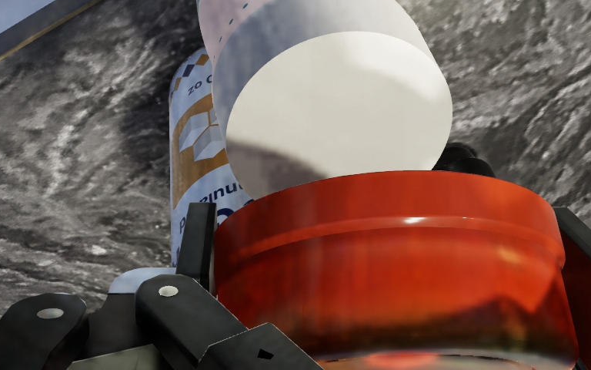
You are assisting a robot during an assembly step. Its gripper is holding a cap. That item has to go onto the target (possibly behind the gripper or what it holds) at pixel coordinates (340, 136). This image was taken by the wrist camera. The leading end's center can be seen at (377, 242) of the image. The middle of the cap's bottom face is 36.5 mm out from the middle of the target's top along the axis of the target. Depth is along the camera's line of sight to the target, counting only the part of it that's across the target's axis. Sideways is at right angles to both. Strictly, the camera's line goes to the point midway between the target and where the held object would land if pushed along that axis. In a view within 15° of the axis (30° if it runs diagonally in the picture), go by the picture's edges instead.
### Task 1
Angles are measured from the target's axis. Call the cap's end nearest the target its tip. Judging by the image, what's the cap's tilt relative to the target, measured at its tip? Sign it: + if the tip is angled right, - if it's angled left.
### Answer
13.6°
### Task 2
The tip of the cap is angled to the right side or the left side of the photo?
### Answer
It is angled to the right side.
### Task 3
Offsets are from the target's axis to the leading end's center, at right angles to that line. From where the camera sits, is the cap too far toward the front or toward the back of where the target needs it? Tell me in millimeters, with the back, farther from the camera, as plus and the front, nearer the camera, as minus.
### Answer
+4.7 mm
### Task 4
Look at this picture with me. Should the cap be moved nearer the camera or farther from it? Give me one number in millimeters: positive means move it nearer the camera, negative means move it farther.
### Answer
+4.7 mm
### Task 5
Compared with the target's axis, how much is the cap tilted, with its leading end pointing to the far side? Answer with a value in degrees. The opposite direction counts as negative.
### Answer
-22.3
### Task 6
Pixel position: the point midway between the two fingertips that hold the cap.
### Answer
(366, 227)
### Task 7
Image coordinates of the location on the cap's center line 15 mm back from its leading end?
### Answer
(384, 307)
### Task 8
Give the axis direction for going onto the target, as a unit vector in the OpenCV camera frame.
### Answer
[-0.10, -0.55, 0.83]
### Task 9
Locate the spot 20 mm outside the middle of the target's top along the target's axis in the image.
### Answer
(358, 181)
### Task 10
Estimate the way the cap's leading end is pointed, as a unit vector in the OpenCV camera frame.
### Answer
[-0.01, -0.86, 0.52]
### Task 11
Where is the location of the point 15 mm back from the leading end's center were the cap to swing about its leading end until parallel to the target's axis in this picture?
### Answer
(396, 292)
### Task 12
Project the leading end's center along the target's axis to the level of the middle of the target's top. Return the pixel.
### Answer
(341, 149)
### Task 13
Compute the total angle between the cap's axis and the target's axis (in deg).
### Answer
25.9°
